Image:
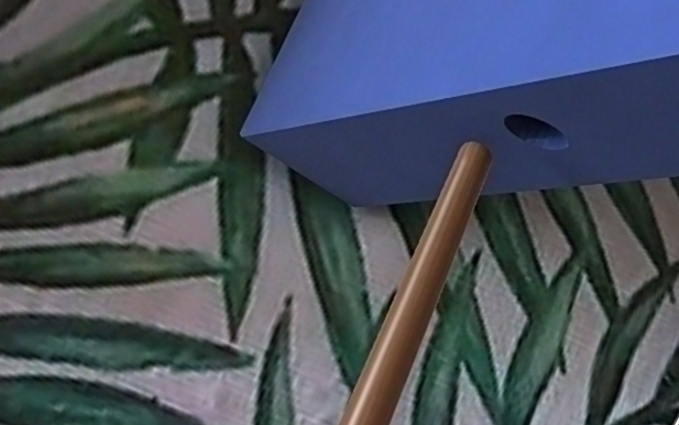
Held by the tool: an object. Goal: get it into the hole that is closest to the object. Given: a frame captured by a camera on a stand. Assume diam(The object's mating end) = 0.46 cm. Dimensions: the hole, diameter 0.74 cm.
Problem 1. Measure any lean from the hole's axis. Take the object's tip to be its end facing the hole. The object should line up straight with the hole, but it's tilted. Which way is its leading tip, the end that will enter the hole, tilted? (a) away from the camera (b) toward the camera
b
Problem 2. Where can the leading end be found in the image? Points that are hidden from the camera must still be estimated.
(480, 146)
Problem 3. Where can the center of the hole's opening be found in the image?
(535, 132)
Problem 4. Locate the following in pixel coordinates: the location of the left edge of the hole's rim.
(503, 118)
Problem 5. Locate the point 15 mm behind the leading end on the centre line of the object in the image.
(427, 272)
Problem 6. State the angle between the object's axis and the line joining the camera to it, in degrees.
71
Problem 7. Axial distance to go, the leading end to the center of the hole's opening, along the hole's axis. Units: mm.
3.9 mm
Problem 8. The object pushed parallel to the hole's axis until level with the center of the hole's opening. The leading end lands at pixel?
(493, 115)
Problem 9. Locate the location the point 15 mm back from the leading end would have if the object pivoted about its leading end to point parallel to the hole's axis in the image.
(426, 271)
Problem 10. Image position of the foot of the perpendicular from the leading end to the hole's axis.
(523, 163)
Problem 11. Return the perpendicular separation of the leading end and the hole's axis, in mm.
4.9
